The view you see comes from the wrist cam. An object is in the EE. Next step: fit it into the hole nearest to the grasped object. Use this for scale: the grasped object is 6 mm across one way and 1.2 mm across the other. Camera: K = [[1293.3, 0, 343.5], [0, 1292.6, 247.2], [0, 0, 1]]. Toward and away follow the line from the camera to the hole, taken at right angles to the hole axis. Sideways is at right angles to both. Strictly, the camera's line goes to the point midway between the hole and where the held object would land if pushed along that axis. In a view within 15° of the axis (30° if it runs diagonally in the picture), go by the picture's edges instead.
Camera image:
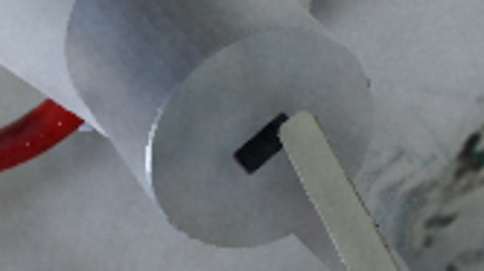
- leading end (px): (292, 118)
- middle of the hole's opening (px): (265, 144)
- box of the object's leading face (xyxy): [274, 105, 311, 132]
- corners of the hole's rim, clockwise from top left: (230, 155), (283, 111), (300, 132), (249, 176)
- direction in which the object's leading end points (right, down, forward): [-0.39, -0.74, 0.55]
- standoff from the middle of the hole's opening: 0.27 cm
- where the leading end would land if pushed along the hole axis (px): (284, 110)
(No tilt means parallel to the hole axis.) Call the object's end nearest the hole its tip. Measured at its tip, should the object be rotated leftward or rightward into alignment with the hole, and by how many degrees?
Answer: Leftward, 11°
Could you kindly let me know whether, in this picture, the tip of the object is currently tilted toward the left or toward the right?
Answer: The tip is tilted toward the right.
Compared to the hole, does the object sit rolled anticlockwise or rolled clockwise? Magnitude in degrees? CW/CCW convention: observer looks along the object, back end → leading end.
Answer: 3° anticlockwise
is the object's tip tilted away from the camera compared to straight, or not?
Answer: no
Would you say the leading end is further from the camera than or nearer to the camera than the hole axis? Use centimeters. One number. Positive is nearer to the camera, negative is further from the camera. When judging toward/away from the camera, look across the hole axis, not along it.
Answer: +0.23
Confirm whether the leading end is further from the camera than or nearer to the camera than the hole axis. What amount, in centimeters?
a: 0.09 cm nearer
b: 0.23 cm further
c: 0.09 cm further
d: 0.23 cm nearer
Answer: d
